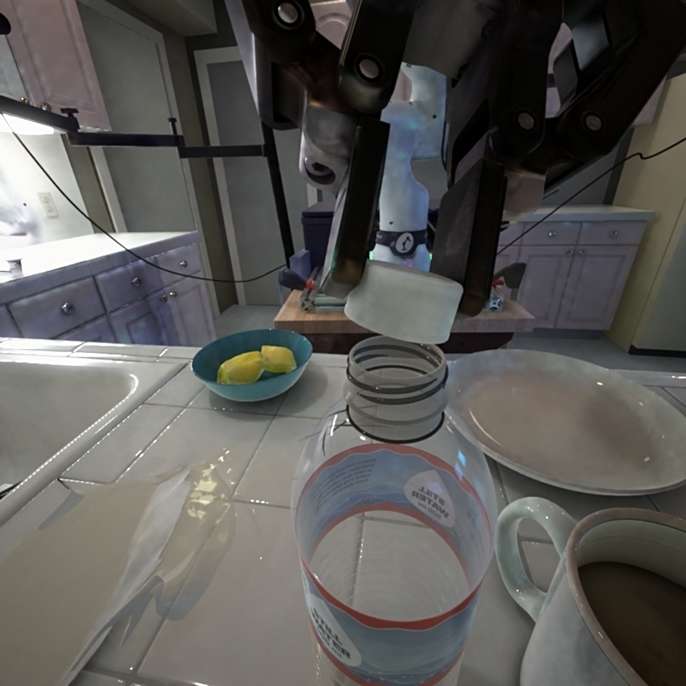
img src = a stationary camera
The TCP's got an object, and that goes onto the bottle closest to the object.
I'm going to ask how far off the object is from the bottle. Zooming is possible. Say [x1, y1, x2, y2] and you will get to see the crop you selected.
[290, 240, 490, 440]
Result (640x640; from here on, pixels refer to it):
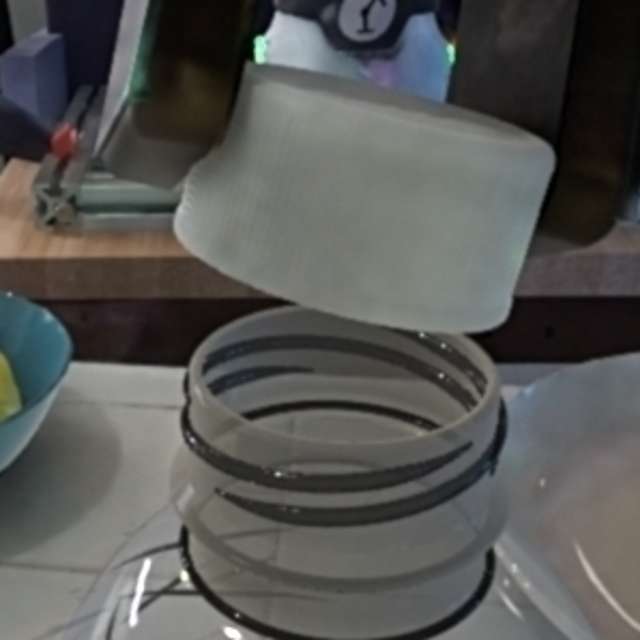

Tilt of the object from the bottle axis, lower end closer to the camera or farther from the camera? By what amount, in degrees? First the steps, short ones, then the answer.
If it were straight, the object would be seen about 67° from end-on
It's seen about 76° from end-on
Its top leans 76 - 67 = 9° farther from the camera, so its lower end points closer to the camera
Answer: Closer, 9 degrees

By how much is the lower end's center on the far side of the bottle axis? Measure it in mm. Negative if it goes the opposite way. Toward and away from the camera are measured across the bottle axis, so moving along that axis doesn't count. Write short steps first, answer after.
Lower end at (337, 266), bottle at (342, 364)
Gap along the axis ≈ 7.6 mm
Pushed straight on, it lands at (334, 354)
Its miss has a component of 9.8 px farther from the camera
Scale that way ≈ 5.89 px/mm
Offset = 9.8 / 5.89 = 1.7 mm
Answer: 1.7
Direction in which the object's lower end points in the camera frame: [-0.22, 0.91, 0.34]
